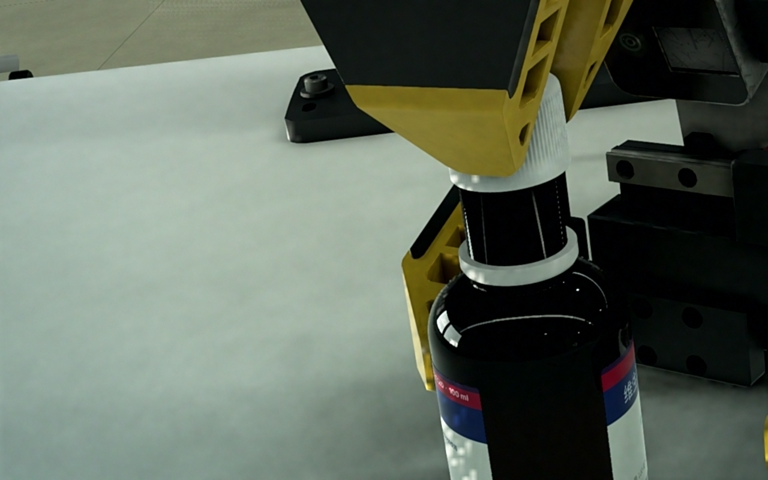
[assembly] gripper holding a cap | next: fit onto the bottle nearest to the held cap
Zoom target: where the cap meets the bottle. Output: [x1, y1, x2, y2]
[390, 70, 620, 300]
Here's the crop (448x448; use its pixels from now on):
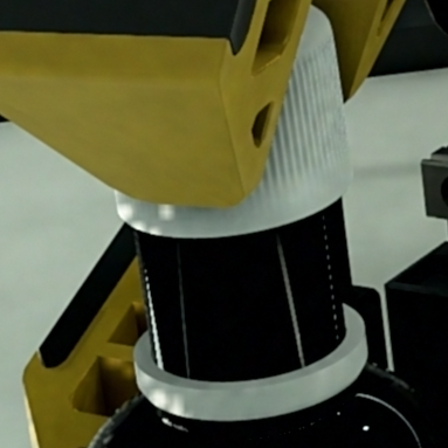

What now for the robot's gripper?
Shift the cap 0.8 mm left and 3.5 mm away from the camera. Then push it straight on.
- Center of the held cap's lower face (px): [235, 191]
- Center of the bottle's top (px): [229, 200]
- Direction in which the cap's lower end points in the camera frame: [0.17, 0.91, 0.38]
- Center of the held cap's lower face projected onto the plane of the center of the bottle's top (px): [237, 210]
